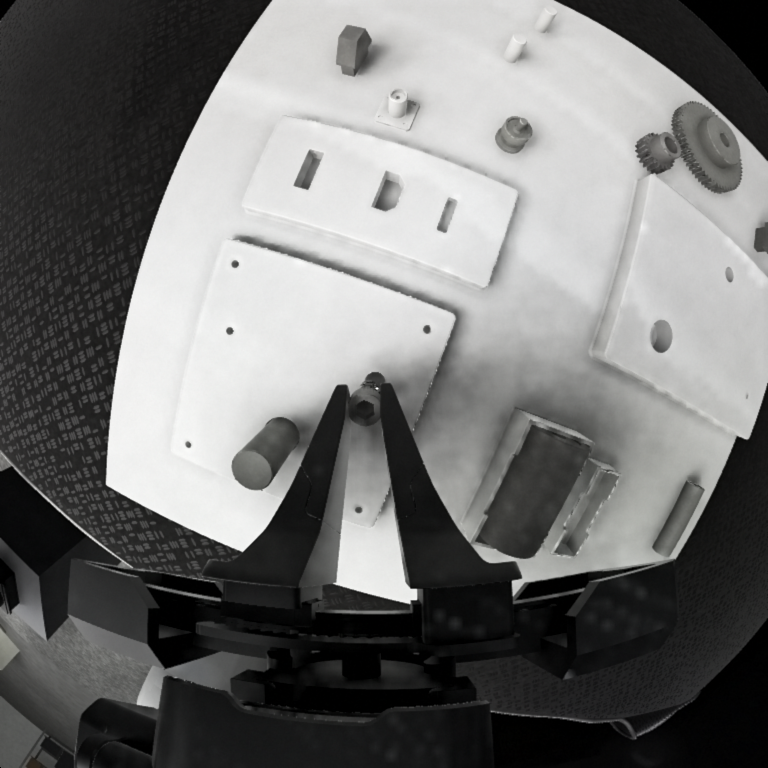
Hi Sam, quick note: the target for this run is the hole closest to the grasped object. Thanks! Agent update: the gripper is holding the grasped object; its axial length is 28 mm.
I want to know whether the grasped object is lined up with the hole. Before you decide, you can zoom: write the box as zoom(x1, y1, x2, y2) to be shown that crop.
zoom(310, 330, 410, 430)
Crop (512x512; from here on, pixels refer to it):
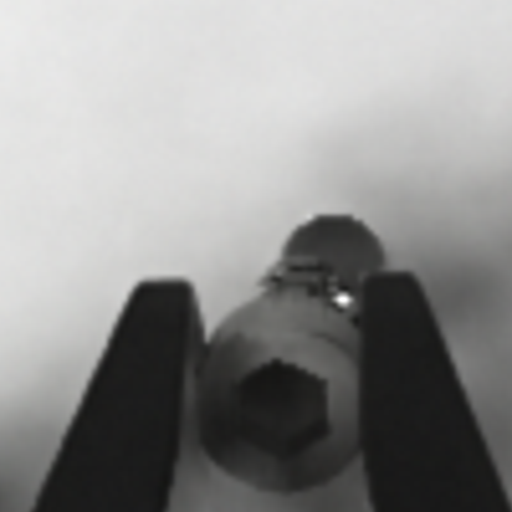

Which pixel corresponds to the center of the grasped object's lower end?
(302, 301)

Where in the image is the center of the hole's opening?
(333, 267)

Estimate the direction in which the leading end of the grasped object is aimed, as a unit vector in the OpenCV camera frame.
[0.02, -0.26, 0.97]

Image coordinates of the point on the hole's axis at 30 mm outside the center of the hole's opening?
(323, 342)

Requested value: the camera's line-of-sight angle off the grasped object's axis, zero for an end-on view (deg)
16

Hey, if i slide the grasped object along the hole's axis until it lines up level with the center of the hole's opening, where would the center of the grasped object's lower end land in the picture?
(302, 299)

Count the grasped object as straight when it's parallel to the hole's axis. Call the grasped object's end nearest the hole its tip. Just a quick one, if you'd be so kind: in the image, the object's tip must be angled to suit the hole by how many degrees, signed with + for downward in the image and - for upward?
+5°

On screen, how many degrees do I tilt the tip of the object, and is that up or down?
5°, down

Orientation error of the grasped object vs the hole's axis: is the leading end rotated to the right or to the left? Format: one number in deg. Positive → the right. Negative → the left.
1

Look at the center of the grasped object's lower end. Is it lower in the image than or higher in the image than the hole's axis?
Lower
